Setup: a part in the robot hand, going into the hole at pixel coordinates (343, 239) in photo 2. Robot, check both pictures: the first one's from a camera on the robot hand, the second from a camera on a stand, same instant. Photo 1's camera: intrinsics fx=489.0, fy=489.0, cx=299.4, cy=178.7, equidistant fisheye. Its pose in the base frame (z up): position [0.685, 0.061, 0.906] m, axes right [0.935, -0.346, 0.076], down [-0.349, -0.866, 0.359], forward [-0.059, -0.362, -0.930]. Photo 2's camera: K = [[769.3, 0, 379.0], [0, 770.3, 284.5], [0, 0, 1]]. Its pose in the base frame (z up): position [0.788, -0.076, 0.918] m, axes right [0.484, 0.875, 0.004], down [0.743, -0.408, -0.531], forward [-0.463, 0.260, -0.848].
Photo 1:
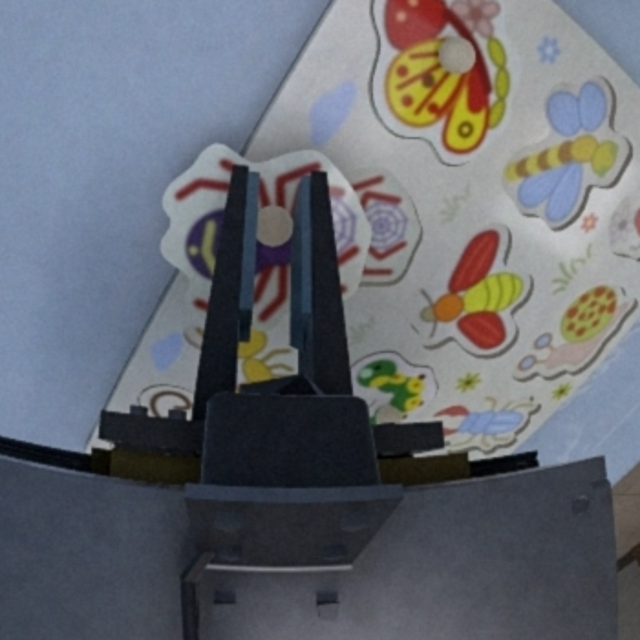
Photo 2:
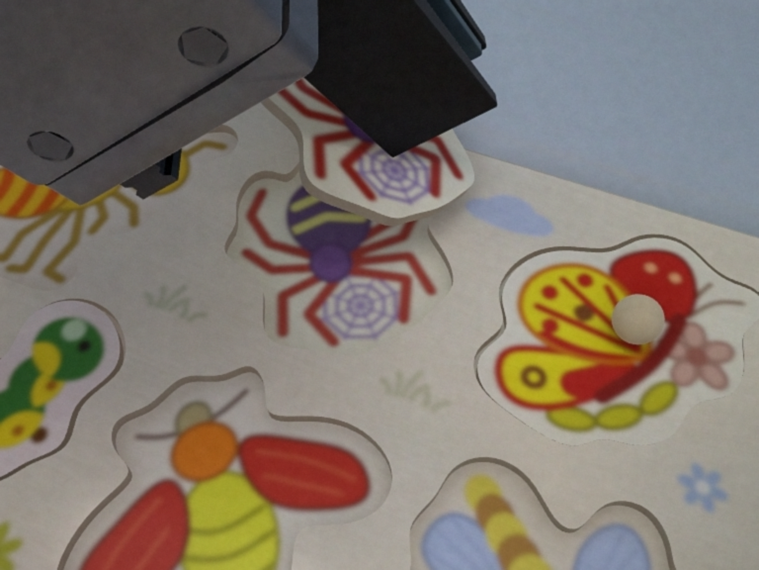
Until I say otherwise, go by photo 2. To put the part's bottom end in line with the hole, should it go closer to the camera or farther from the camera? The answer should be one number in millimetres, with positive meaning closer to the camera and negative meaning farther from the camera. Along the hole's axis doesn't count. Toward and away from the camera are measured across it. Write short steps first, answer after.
Photo 2: leading end at (369, 121), hole at (343, 239)
Photo 1: leading end at (264, 236), hole at (332, 237)
Let g be the gap along the axis, d the offset away from photo 2's camera, and s the offset to the right in photo 2
s ≈ 8.1 mm
In photo 2 it looks 31.2 mm out along the axis: 0.58 g + 0.81 d - 0.03 s = 31.2
In photo 1 it looks -6.3 mm out along the axis: 0.49 g - 0.33 d - 0.81 s = -6.3
Solving: g = 18.0 mm, d = 25.9 mm
Final answer: 25.9
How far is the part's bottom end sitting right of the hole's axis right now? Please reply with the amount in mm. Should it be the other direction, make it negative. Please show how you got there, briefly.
Leading end at (369, 121), hole at (343, 239)
Gap along the axis ≈ 18.0 mm
Pushed straight in, it lands at (370, 165)
Its miss has a component of 29.1 px right
Scale that way ≈ 3.6 px/mm
Offset = 29.1 / 3.6 = 8.1 mm
Final answer: 8.1
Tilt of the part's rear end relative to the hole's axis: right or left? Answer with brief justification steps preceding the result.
Leading end at (369, 121)
10 mm back along its center line: (384, 94)
If it were straight, that would be at (369, 93)
The difference has a component of 15.1 px right
At about 3.89 px/mm, that's 15.1 / 3.89 = 3.9 mm
Its rear end leans asin(3.9 / 10) = 23° that way, so its leading end points left
Final answer: Right
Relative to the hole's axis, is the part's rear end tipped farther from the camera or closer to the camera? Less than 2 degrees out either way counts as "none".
none
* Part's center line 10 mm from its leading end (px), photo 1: (265, 239)
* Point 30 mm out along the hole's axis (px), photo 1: (345, 281)
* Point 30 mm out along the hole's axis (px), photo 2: (338, 165)
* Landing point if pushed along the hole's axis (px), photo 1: (263, 212)
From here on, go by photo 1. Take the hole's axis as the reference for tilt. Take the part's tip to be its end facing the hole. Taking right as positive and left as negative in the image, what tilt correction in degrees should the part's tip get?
5°
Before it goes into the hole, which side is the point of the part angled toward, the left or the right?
It's angled toward the left.
